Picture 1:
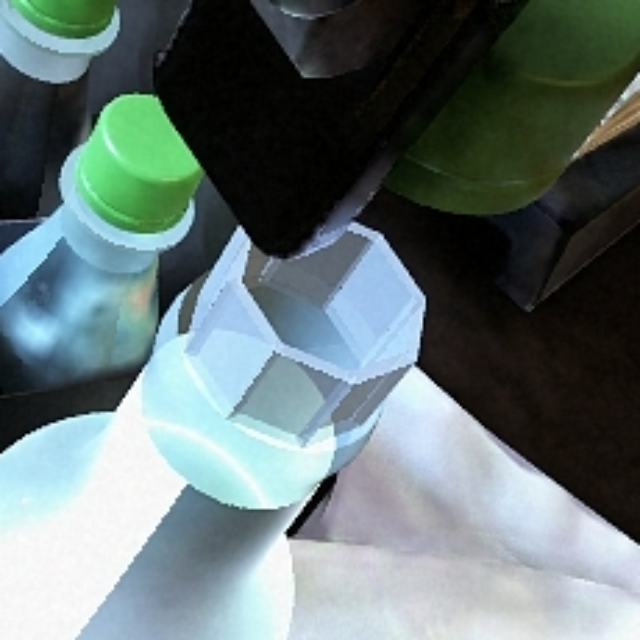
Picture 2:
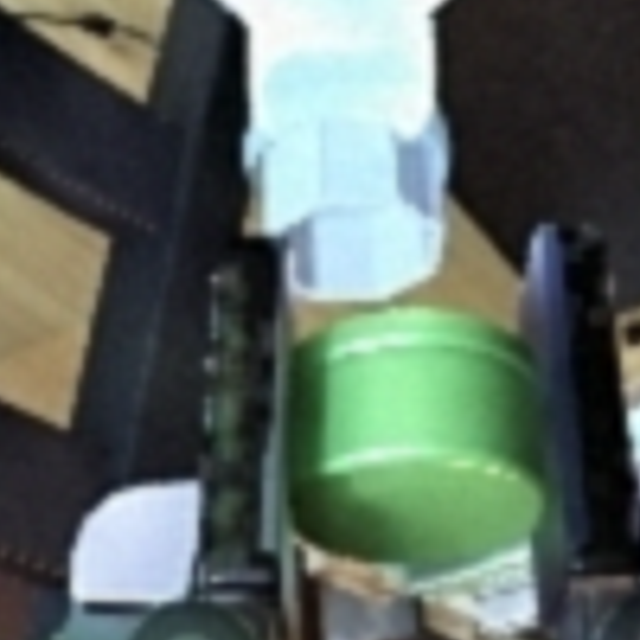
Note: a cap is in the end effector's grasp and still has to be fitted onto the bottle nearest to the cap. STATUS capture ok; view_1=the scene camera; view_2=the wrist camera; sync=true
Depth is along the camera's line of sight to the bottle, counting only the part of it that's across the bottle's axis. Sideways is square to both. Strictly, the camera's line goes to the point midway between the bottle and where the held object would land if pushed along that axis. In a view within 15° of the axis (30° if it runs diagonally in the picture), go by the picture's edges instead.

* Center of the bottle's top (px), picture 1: x=329, y=289
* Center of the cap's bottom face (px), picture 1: x=431, y=94
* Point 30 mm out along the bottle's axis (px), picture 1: x=482, y=75
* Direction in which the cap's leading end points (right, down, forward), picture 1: [-0.33, 0.43, 0.84]
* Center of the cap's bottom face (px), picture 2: x=410, y=380
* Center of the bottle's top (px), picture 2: x=353, y=251
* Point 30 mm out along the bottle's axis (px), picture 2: x=369, y=481
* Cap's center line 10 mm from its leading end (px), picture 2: x=413, y=464
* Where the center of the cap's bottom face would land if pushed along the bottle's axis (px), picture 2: x=395, y=223
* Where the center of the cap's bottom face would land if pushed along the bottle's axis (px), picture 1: x=334, y=237
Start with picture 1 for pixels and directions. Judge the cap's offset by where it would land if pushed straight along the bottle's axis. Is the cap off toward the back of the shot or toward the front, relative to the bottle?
Toward the back
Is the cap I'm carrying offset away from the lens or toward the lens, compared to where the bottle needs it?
It's offset away from the lens.
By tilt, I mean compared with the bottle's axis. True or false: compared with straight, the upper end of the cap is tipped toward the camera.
True
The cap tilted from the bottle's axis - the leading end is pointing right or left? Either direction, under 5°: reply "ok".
ok
